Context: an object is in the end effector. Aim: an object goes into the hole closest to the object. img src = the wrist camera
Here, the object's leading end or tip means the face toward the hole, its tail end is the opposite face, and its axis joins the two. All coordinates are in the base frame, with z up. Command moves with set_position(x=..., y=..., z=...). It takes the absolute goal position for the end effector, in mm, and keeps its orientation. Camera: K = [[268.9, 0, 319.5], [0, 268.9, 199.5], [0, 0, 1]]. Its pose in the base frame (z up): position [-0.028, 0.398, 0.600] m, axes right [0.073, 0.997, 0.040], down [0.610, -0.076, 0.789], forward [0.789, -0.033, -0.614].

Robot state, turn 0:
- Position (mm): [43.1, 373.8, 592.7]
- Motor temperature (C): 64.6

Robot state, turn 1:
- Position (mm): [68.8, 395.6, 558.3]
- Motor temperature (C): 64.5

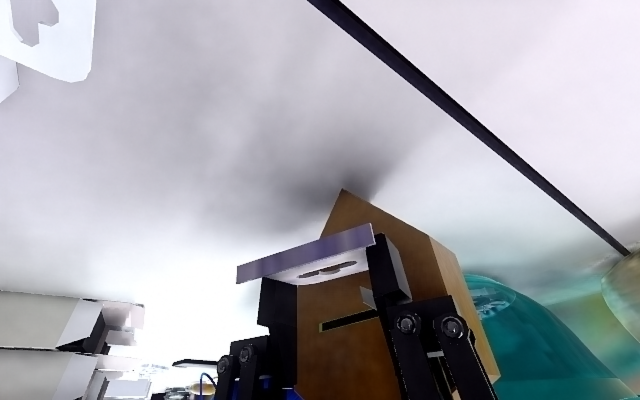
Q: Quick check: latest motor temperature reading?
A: 64.5 C
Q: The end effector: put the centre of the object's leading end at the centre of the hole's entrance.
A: set_position(x=87.9, y=401.0, z=570.8)
